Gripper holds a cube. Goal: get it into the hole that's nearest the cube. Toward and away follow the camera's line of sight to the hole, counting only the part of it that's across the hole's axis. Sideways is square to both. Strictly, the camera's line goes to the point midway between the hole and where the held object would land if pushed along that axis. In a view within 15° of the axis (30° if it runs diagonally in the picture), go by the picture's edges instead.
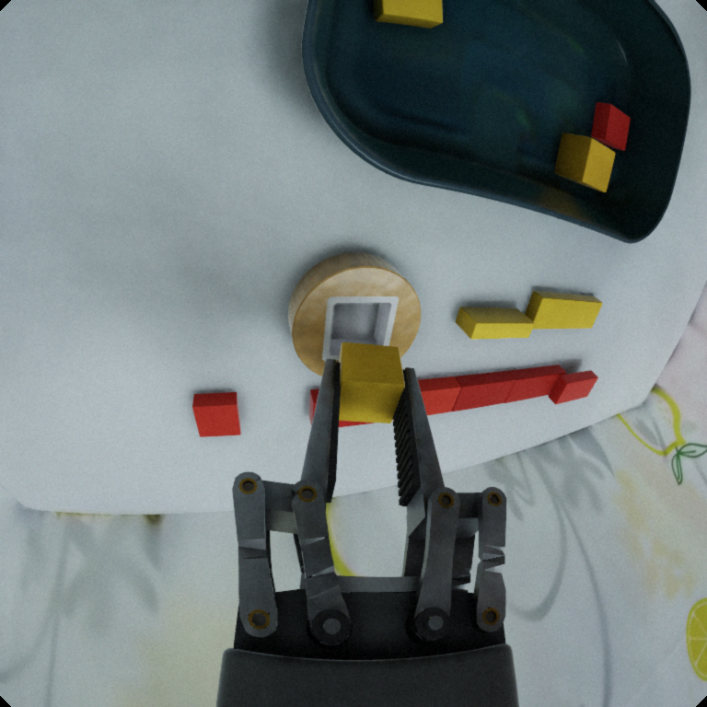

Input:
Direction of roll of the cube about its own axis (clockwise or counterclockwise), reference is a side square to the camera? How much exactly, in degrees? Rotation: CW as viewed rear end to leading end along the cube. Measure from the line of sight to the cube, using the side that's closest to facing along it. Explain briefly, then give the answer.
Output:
Across its leading end, its midline runs from [338, 362] to [393, 366]
Square to the camera, that would run from [338, 365] to [393, 362]
So it's rolled about 11° clockwise
Answer: Clockwise, 11°
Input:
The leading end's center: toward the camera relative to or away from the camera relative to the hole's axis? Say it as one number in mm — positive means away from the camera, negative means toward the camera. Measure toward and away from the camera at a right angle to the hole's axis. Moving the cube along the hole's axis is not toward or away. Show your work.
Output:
Leading end at [366, 364], hole at [359, 329]
Gap along the axis ≈ 17.0 mm
Pushed straight in, it lands at [357, 346]
Its miss has a component of 13.7 px away from the camera
Scale that way ≈ 1.44 px/mm
Offset = 13.7 / 1.44 = 9.5 mm
Answer: 9.5
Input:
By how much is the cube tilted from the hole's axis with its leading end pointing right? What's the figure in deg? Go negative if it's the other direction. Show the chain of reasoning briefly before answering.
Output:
Leading end at [366, 364]
20 mm back along its center line: [367, 393]
If it were straight, that would be at [378, 389]
The difference has a component of 11.3 px left
At about 2.09 px/mm, that's 11.3 / 2.09 = 5.4 mm
Its rear end leans asin(5.4 / 20) = 16° that way, so its leading end points right
Answer: 16
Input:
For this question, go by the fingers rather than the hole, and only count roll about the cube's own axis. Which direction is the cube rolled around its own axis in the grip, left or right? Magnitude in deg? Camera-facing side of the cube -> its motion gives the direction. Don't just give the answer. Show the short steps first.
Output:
Across its leading end, its midline runs from [338, 362] to [393, 366]
Square in the fingers, that would run from [338, 361] to [393, 367]
So it's rolled about 1° left
Answer: Left, 1°
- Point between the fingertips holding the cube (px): [367, 381]
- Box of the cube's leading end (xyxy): [335, 340, 399, 385]
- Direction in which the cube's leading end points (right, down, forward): [-0.01, -0.68, 0.73]
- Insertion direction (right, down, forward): [-0.26, -0.58, 0.77]
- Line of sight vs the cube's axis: 45°
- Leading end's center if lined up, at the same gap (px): [369, 347]
